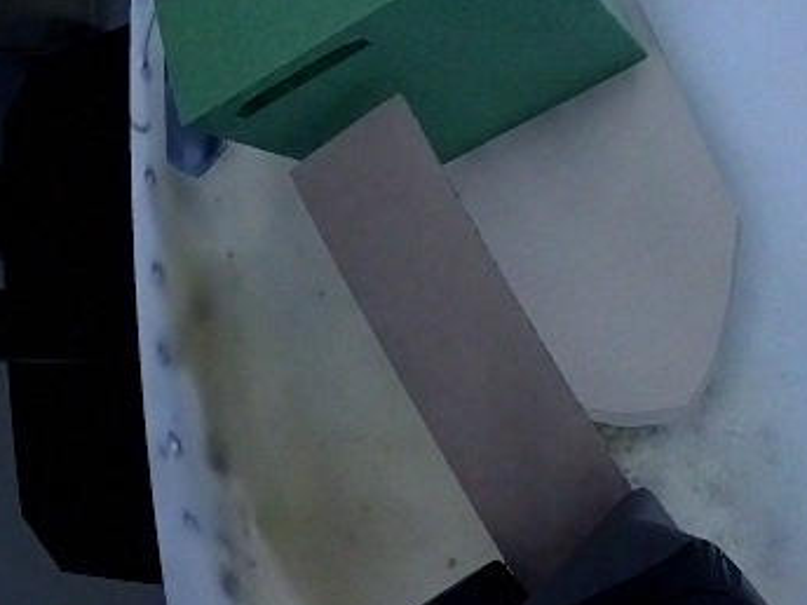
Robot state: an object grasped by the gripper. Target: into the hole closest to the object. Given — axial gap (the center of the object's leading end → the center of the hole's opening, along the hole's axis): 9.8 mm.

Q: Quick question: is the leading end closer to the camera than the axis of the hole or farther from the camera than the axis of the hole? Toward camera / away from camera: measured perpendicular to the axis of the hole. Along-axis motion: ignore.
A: farther
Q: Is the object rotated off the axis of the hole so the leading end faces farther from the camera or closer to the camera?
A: closer
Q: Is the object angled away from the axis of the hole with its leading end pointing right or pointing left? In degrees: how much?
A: 9.0° left
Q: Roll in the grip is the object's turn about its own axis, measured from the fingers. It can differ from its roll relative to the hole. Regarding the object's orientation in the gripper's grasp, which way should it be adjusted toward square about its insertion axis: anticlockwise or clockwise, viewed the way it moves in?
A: Clockwise
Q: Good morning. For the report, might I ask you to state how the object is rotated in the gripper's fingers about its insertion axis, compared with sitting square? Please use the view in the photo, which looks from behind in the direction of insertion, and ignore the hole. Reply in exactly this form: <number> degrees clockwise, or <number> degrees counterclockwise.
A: 2.8 degrees counterclockwise
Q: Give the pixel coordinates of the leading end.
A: (342, 133)
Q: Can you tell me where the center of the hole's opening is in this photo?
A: (298, 79)
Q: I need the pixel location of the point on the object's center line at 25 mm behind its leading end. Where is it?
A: (411, 260)
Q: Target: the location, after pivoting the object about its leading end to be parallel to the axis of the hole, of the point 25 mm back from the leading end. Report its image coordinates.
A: (388, 268)
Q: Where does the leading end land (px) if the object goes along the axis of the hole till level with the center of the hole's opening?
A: (327, 84)
